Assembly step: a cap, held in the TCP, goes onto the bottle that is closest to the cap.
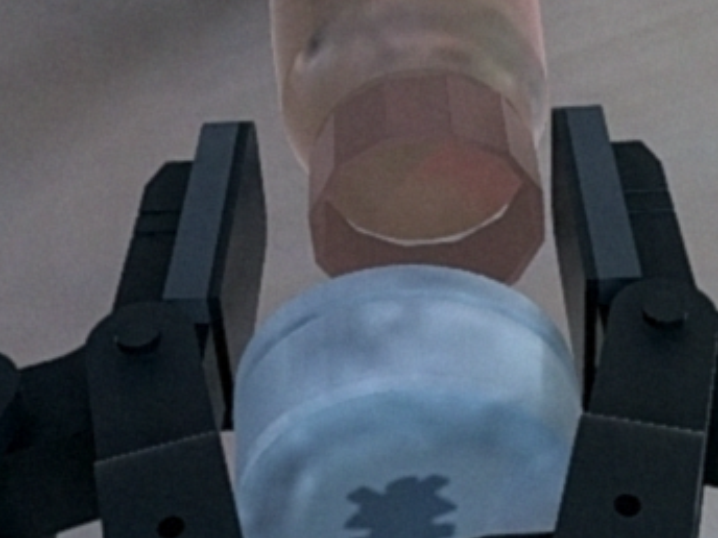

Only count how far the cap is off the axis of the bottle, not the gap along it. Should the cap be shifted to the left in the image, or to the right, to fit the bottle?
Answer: It should be shifted to the right.
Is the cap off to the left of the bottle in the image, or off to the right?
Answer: It's off to the left.
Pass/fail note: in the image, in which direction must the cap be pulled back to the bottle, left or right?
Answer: Right
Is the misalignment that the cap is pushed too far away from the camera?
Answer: No
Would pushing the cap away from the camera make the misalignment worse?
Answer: No
